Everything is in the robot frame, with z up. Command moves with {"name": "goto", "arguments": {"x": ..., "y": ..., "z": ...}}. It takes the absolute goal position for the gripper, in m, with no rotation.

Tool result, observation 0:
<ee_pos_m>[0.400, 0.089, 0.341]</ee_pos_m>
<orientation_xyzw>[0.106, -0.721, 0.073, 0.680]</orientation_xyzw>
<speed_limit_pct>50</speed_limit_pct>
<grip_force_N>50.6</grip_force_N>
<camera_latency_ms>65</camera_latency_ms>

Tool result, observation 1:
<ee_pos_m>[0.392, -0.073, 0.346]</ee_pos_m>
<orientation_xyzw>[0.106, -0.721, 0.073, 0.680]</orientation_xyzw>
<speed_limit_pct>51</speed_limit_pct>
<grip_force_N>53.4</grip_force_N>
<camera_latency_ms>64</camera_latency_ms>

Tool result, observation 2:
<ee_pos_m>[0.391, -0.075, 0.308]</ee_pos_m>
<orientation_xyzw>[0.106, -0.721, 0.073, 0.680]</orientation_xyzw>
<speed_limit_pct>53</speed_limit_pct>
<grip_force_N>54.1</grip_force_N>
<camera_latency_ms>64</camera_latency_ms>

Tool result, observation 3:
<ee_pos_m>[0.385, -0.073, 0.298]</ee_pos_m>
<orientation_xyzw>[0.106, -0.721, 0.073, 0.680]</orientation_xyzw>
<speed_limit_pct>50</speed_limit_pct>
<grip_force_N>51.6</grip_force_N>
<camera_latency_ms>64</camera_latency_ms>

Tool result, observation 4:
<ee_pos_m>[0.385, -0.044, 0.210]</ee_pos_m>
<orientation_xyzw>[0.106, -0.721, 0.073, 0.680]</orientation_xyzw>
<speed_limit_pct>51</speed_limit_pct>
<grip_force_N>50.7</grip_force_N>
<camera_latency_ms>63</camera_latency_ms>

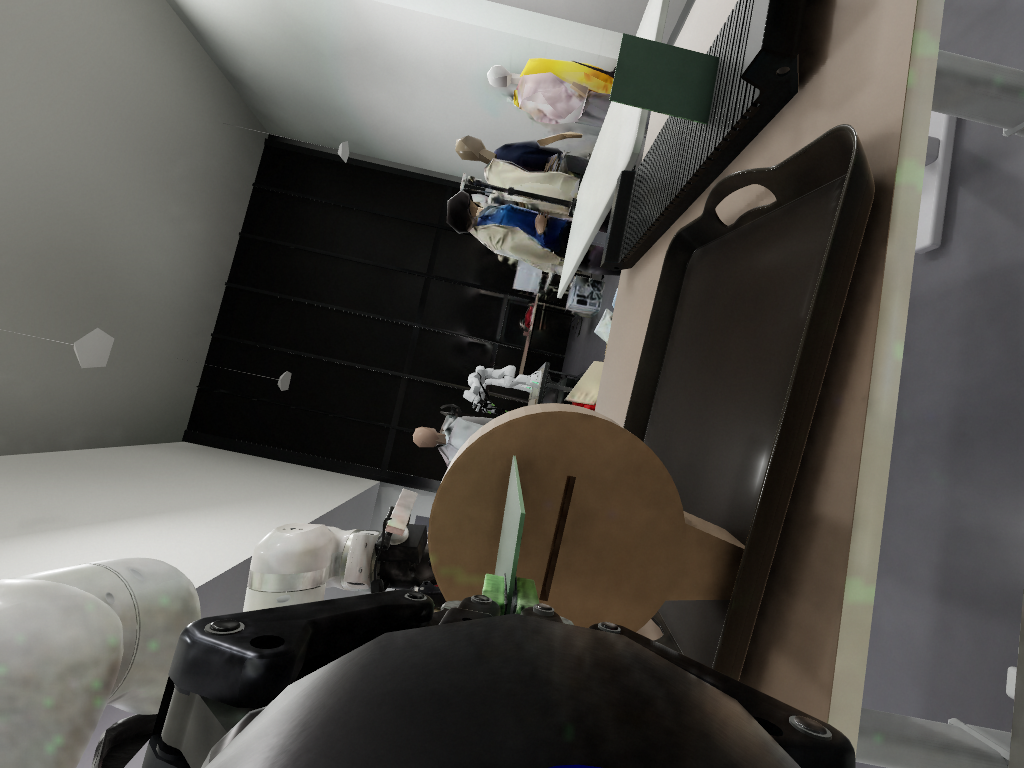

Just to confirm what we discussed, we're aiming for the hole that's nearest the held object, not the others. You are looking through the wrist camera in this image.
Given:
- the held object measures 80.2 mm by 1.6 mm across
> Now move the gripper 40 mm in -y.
{"name": "goto", "arguments": {"x": 0.385, "y": -0.084, "z": 0.210}}
